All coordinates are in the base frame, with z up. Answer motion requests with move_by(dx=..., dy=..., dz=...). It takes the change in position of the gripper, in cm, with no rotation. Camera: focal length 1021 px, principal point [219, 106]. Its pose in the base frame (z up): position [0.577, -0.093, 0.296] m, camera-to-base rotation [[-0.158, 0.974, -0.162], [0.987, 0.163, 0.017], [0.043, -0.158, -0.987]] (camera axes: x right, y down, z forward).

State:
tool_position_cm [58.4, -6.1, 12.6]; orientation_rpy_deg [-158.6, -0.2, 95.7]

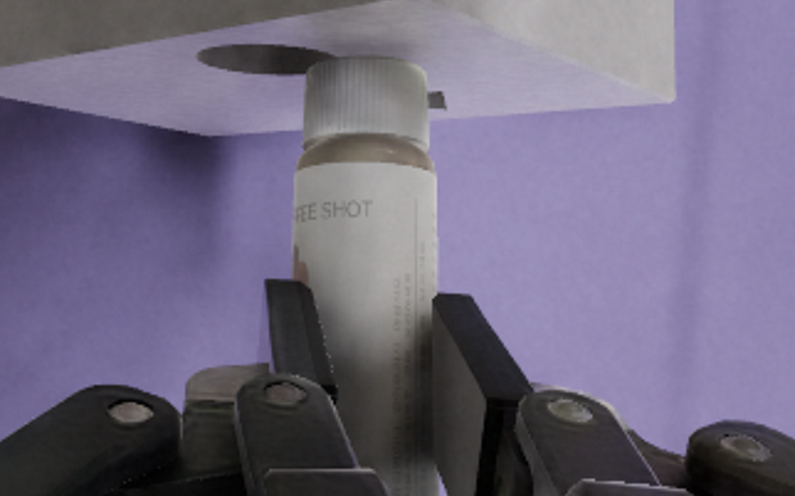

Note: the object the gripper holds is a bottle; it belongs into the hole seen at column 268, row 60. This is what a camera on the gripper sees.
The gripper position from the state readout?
[58.4, -6.1, 12.6]
